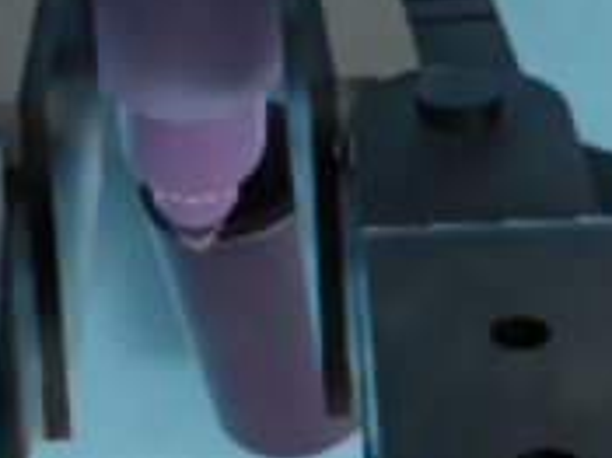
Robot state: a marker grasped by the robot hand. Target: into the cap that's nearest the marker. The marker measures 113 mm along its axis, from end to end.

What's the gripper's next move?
Swing the marker's tail end 10° left and 7° to the far side, pivoting on its leading end. Shift the marker 5 mm right and 8 mm to the far side. Then push it straight in.

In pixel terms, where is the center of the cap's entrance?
x=231, y=166

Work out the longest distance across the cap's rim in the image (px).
137 px

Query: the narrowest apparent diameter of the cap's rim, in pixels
98 px

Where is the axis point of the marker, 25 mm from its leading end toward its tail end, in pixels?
x=189, y=47

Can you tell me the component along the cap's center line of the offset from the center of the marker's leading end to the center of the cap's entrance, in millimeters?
1 mm

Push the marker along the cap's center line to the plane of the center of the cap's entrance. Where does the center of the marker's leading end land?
x=200, y=249

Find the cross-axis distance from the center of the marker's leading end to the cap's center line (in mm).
10 mm
